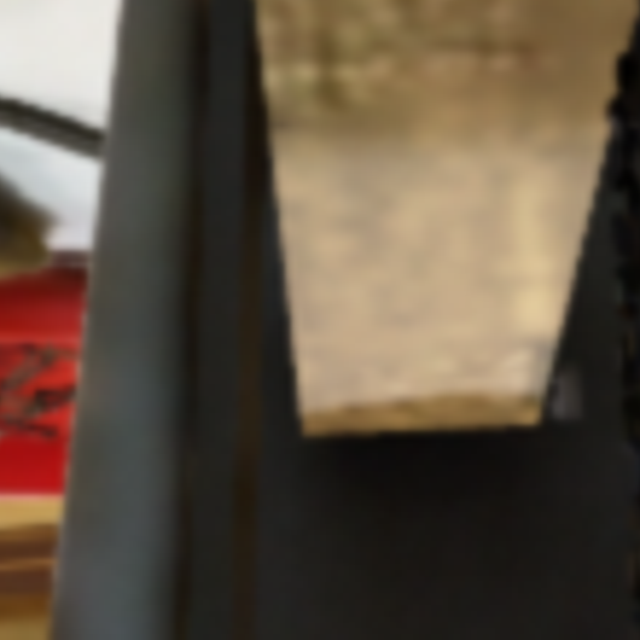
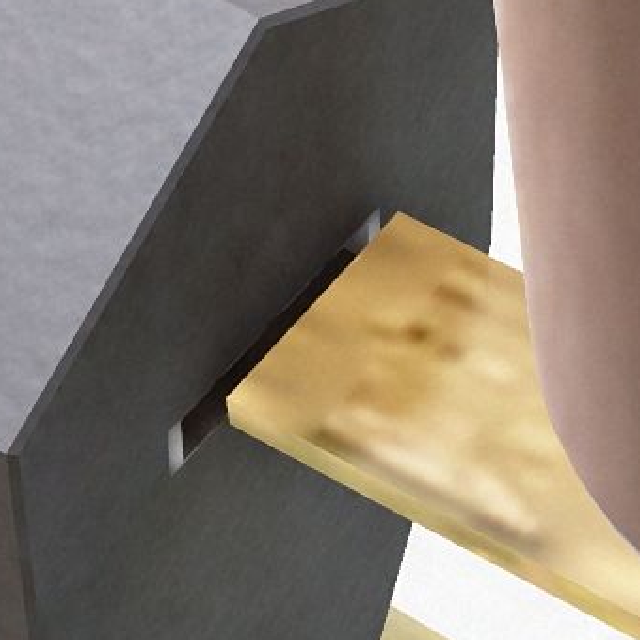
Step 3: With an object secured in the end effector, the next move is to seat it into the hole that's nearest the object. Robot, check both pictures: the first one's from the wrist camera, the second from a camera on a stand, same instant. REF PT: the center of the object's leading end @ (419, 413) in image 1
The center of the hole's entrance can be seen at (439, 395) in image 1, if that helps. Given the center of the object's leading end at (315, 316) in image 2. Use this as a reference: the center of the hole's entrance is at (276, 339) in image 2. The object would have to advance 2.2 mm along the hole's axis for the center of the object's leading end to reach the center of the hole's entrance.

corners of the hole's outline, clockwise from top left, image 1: (314, 374), (561, 366), (565, 416), (314, 424)
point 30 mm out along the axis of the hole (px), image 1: (446, 280)
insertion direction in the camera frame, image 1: [-0.04, 0.54, 0.84]
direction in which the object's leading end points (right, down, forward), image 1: [-0.05, 0.49, 0.87]
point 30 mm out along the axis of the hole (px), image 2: (608, 524)
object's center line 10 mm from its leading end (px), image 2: (423, 371)
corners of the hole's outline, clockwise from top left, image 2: (368, 220), (368, 261), (183, 461), (180, 421)
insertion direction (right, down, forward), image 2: [-0.80, -0.46, 0.39]
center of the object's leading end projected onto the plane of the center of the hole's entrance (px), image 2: (291, 302)
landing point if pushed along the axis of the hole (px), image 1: (419, 420)
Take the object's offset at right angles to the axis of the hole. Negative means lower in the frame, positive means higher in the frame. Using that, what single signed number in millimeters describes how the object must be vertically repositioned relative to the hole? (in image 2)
-3 mm
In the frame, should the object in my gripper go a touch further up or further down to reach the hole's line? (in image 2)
down
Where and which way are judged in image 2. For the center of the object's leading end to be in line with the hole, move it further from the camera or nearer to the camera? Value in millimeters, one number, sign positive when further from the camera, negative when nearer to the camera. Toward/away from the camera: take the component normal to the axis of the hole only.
1
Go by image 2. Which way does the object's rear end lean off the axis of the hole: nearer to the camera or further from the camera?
nearer
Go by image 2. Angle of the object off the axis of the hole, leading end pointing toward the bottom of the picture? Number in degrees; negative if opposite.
2
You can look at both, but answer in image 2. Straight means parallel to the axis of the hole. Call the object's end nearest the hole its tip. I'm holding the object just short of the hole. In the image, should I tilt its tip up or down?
Up
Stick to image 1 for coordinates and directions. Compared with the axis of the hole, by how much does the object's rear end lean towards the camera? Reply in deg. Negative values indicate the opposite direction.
3
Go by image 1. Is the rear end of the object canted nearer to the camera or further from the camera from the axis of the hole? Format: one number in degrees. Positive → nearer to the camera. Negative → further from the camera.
3
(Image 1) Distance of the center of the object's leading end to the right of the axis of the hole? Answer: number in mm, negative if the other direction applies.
-2
